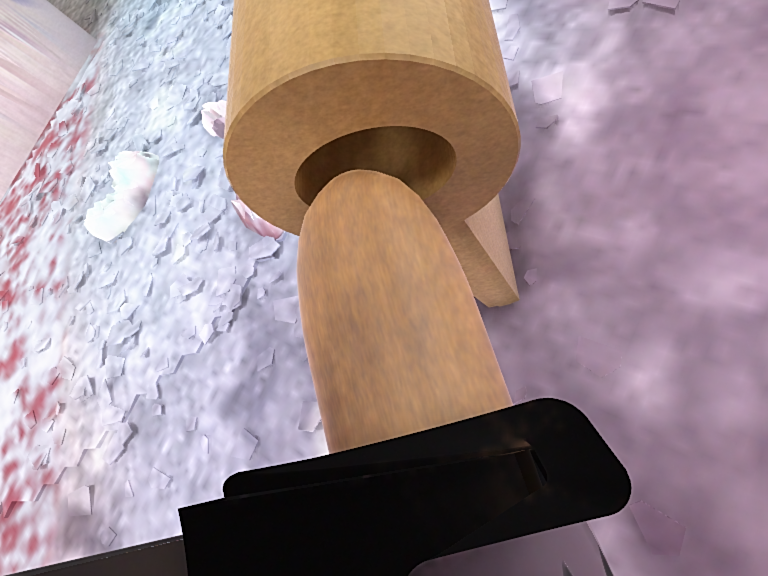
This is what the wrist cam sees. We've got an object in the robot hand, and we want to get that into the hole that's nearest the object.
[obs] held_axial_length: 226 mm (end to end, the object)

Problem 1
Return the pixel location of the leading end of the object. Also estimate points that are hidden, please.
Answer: [347, 180]

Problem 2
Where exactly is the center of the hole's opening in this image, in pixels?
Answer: [374, 177]

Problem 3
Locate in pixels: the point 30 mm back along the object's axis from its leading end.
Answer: [391, 332]

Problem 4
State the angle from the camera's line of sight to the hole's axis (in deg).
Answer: 54 degrees

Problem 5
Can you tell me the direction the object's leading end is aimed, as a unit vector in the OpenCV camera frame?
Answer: [-0.27, -0.90, 0.34]

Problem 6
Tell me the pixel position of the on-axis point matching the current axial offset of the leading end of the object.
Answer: [374, 182]

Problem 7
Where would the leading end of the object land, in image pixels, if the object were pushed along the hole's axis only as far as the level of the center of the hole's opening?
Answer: [346, 175]

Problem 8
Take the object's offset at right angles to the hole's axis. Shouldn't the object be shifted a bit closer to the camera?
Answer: No

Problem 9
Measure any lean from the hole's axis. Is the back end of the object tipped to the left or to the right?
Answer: right
